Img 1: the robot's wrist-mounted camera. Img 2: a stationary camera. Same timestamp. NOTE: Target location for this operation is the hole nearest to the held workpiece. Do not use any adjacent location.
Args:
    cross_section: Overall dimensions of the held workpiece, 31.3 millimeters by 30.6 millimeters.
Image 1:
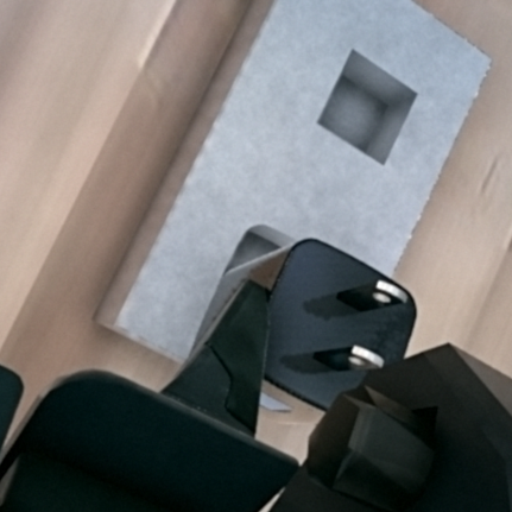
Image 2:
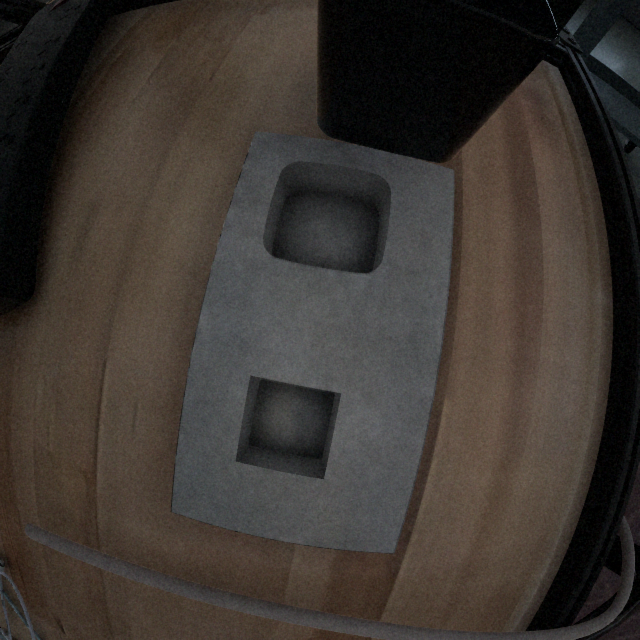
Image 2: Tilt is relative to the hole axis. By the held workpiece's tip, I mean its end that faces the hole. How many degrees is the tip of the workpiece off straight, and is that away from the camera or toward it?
9°, away from the camera
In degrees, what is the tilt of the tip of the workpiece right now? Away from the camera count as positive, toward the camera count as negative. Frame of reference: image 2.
+9°
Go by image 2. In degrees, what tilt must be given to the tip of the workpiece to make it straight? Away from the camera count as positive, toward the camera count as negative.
-9°
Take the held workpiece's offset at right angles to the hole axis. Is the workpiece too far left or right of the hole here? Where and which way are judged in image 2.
right
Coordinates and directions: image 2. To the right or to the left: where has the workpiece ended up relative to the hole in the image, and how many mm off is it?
To the right, 9.0 mm
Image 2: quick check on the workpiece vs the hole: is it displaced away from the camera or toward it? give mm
away from the camera, 17.1 mm
